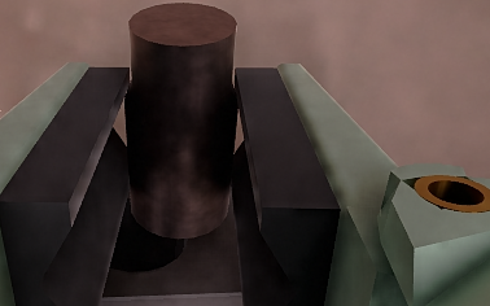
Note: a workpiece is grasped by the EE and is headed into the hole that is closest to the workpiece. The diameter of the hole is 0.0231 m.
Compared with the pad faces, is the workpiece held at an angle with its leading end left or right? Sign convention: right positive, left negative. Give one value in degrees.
-1

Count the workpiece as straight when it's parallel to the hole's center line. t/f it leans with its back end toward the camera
true

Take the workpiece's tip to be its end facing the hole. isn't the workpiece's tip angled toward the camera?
no

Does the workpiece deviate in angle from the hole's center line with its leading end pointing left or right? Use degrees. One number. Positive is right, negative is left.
4

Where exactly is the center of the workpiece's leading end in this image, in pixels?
[179, 203]

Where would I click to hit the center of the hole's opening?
[134, 232]

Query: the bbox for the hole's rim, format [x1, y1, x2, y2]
[79, 198, 188, 271]

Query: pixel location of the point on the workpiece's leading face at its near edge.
[178, 239]

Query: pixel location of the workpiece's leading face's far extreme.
[180, 173]

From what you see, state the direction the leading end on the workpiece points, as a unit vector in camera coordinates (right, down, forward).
[0.00, 0.77, 0.64]

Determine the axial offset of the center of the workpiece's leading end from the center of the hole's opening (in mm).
9 mm

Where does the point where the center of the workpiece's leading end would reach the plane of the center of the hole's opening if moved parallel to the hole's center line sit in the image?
[175, 236]

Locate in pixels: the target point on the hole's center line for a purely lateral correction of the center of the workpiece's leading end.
[135, 199]
